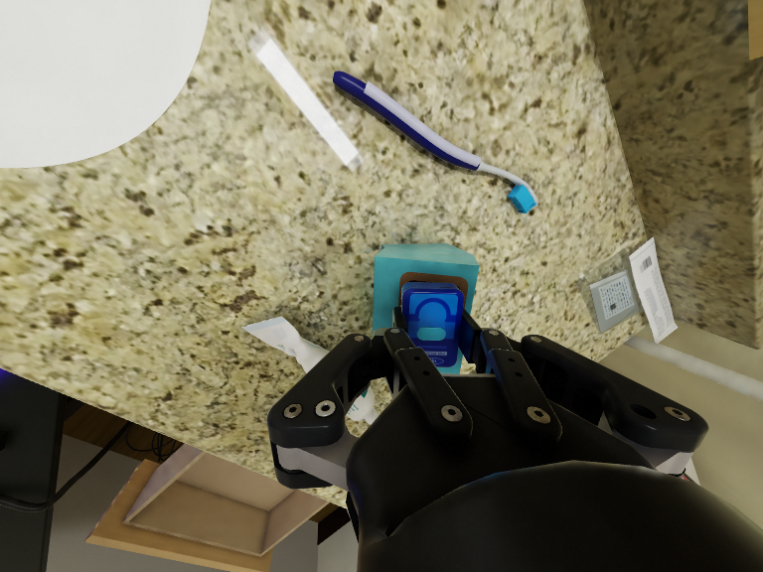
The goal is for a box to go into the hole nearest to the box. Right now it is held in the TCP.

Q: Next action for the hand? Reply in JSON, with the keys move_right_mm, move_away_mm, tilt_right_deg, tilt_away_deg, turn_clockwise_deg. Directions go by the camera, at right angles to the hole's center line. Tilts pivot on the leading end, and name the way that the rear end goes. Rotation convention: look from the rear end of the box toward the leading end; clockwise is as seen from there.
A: {"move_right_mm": 1.4, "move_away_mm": 2.6, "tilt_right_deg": -11, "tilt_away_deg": 3, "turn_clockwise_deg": 2}
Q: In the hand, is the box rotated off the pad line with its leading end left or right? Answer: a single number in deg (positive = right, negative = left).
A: 2.1
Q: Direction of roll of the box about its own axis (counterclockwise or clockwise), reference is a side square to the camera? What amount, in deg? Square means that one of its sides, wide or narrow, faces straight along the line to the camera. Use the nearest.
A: clockwise, 21.0°
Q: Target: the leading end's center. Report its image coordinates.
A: [427, 319]
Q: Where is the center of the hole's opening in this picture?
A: [429, 317]
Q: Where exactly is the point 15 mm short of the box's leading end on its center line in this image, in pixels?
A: [430, 328]
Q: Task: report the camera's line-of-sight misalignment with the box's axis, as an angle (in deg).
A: 26.3°
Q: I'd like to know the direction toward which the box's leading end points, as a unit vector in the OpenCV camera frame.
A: [0.04, -0.29, 0.96]
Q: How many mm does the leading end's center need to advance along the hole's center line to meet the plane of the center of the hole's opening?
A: 7.2 mm
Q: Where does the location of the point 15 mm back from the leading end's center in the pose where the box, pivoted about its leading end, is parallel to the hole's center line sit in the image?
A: [425, 329]
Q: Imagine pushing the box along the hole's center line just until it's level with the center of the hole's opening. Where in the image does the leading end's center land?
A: [427, 314]
